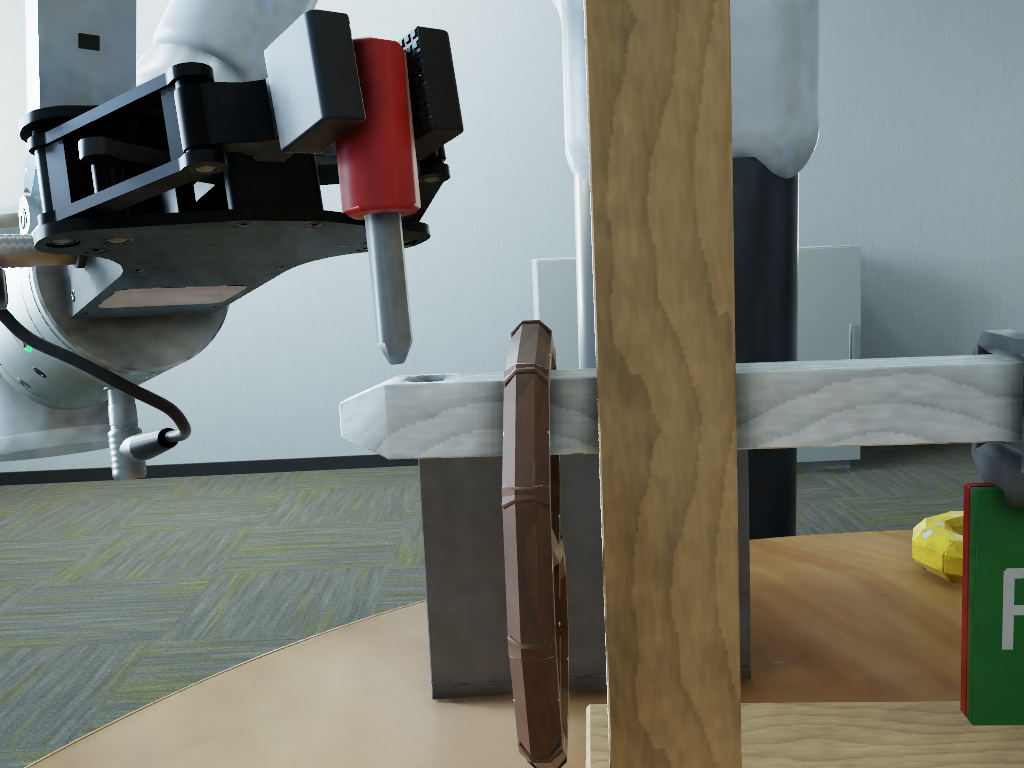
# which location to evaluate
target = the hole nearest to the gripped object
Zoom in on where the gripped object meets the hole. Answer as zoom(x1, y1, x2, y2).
zoom(270, 160, 510, 400)
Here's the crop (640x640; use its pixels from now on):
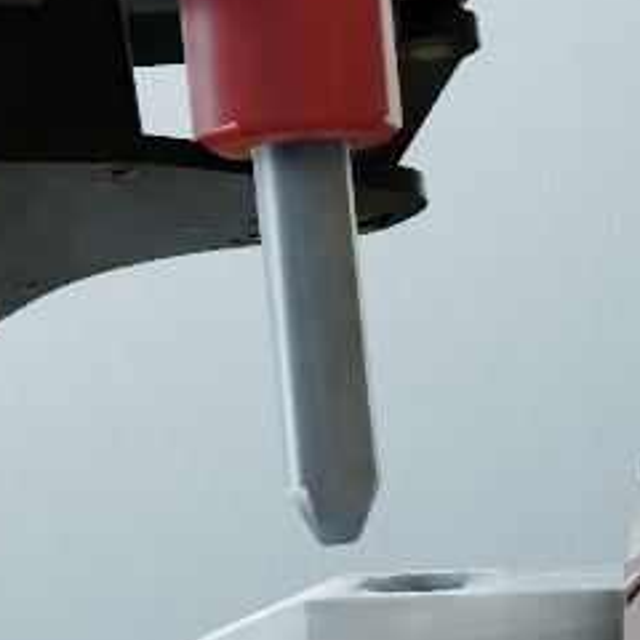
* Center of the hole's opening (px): (429, 582)
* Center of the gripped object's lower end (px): (339, 545)
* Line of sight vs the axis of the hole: 83 degrees
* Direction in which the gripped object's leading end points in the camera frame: [0.09, 0.99, 0.04]
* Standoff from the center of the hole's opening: 2.5 mm
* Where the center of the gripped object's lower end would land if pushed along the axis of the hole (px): (342, 582)
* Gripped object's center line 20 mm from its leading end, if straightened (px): (321, 243)
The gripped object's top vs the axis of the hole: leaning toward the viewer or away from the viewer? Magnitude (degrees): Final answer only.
6 degrees away
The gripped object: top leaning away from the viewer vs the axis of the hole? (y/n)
Yes
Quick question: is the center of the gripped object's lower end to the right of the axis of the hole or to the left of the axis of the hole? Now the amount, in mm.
5.7 mm left
